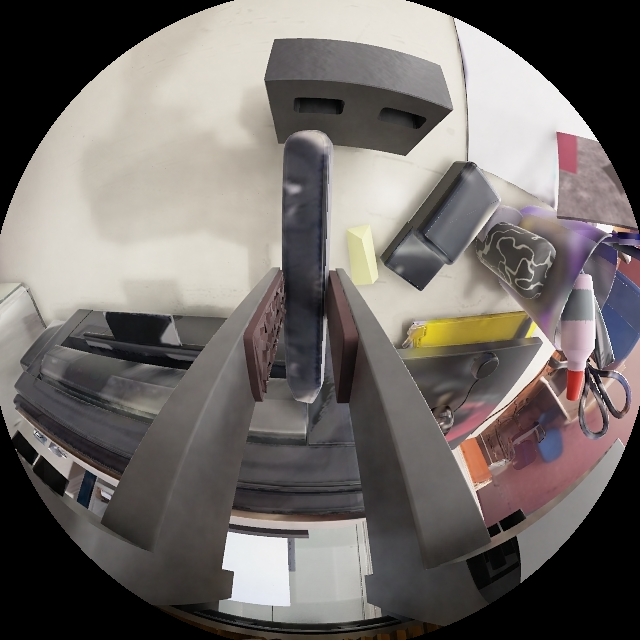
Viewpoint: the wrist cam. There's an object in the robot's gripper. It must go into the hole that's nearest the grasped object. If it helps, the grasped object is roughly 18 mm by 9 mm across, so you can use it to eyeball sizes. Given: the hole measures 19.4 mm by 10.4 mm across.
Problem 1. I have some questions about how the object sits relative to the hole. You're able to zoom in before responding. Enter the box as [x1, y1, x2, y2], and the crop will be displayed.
[150, 30, 430, 310]
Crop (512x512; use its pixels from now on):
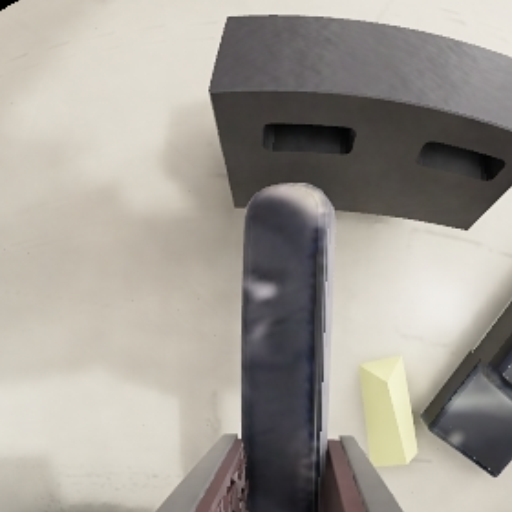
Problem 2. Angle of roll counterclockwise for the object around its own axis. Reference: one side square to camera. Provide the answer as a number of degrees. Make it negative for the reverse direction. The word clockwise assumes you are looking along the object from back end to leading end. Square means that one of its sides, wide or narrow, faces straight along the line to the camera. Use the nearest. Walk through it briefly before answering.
Across its leading end, its midline runs from (263, 190) to (320, 186)
Square to the camera, that would run from (262, 187) to (321, 189)
So it's rolled about 17° counterclockwise
=> 17
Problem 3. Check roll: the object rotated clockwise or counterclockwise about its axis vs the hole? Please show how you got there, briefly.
Across its leading end, its midline runs from (263, 190) to (320, 186)
Matched to the hole, that would run from (262, 187) to (321, 189)
So it's rolled about 17° counterclockwise
=> Counterclockwise
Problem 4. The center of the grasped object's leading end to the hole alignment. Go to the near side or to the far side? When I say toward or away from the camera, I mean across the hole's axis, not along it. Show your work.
Leading end at (291, 188), hole at (308, 138)
Gap along the axis ≈ 12.3 mm
Pushed straight in, it lands at (294, 147)
Its miss has a component of 9.0 px to the far side
Scale that way ≈ 2.62 px/mm
Offset = 9.0 / 2.62 = 3.4 mm
=> Near side
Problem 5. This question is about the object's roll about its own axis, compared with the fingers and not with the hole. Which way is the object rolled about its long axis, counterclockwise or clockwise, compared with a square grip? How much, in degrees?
Counterclockwise, 15 degrees
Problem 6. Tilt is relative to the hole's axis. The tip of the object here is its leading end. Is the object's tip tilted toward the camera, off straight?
Yes.
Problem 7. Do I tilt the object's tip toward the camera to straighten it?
No.
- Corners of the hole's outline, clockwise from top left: (261, 123), (357, 128), (350, 155), (262, 151)
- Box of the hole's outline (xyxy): [261, 123, 357, 155]
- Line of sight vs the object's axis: 68 degrees
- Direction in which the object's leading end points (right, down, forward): [0.03, -0.91, -0.42]
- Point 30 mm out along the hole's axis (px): (302, 251)
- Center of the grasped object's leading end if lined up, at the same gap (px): (306, 180)
